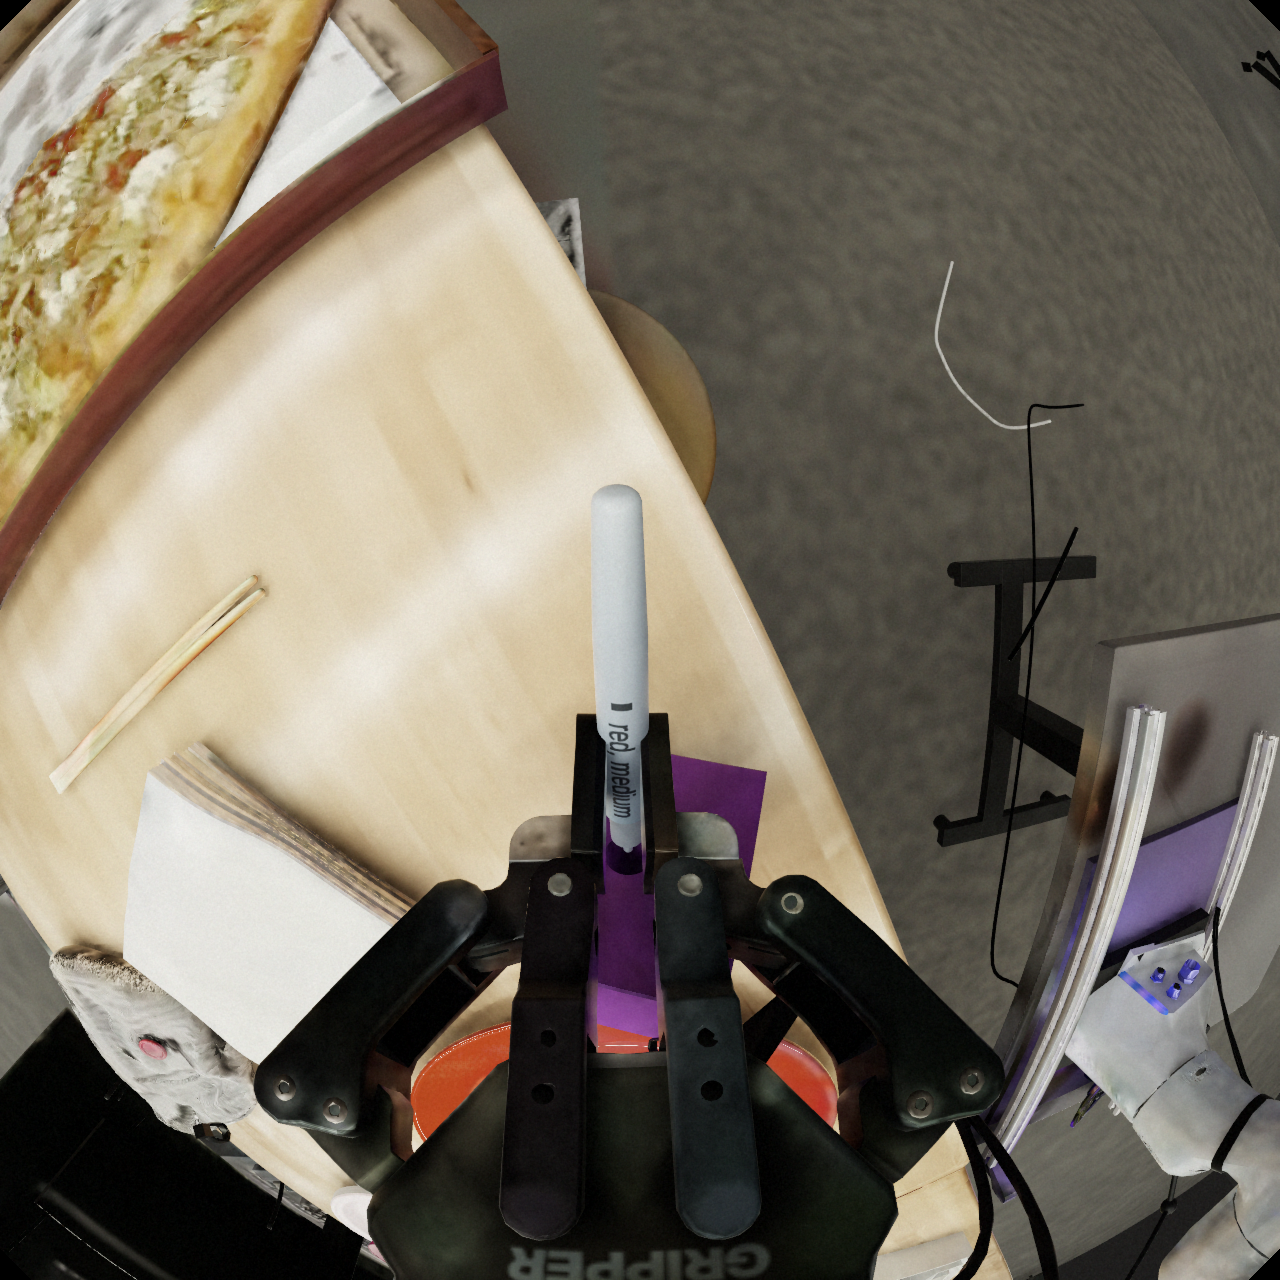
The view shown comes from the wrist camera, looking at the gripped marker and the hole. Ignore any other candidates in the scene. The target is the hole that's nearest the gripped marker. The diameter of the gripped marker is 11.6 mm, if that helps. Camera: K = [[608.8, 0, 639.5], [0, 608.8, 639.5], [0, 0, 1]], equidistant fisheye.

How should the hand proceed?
It's lined up and straight, so guide it straight in.
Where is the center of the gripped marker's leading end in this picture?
[628, 850]
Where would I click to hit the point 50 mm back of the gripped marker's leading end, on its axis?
[624, 735]
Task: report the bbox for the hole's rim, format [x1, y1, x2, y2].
[604, 835, 652, 874]
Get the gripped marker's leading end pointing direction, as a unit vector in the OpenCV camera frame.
[0.00, 0.77, 0.63]
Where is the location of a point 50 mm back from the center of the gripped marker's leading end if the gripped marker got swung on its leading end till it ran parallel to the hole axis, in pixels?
[626, 732]
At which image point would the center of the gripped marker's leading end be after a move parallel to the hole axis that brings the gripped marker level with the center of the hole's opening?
[628, 854]
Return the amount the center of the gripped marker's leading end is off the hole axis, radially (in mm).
0.1 mm
